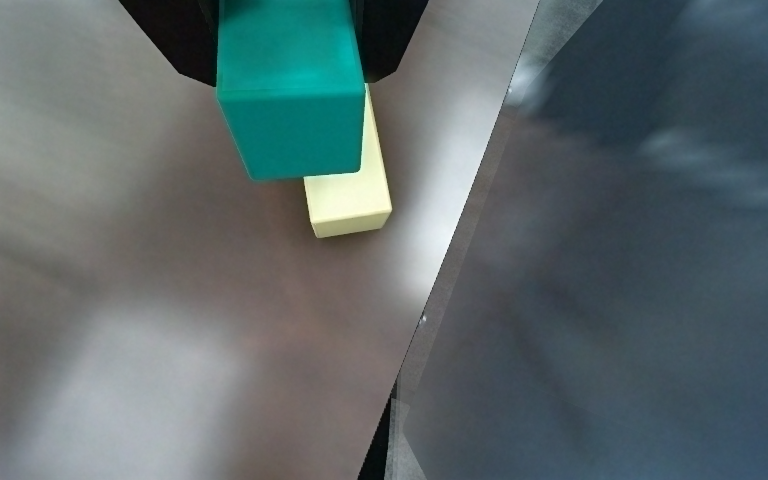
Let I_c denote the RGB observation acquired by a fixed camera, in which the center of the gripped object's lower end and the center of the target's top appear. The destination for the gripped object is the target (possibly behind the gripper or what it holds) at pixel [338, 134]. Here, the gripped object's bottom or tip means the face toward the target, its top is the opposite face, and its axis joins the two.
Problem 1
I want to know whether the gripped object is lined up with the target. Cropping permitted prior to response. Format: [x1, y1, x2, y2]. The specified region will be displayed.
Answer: [100, 0, 490, 390]
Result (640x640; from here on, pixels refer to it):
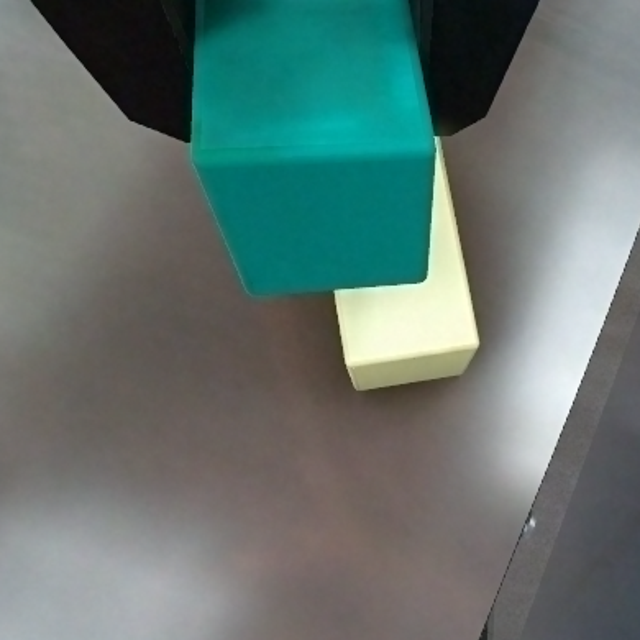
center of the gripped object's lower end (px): [327, 154]
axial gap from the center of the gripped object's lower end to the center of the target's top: 1.96 cm
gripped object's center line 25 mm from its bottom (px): [307, 18]
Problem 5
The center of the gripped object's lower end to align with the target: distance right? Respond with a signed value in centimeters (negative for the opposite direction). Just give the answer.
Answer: 1.12
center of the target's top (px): [390, 221]
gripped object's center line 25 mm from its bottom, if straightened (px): [309, 53]
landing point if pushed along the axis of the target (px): [336, 206]
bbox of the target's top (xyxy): [302, 88, 482, 368]
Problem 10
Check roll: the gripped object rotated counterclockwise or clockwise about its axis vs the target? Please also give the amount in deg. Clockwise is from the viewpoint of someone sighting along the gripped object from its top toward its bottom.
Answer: clockwise, 3°
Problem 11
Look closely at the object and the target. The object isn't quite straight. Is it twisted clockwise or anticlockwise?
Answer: clockwise
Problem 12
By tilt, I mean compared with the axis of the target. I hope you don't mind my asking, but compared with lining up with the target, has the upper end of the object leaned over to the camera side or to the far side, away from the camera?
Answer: Far side
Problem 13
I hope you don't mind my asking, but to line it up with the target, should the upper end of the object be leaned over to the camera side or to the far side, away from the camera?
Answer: Camera side
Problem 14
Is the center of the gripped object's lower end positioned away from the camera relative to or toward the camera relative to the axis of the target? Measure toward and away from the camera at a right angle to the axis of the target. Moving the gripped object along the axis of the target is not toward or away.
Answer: away
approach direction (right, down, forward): [-0.13, 0.18, 0.98]
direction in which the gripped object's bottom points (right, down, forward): [-0.09, 0.42, 0.90]
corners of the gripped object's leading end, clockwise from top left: [242, 44], [389, 42], [429, 285], [246, 300]
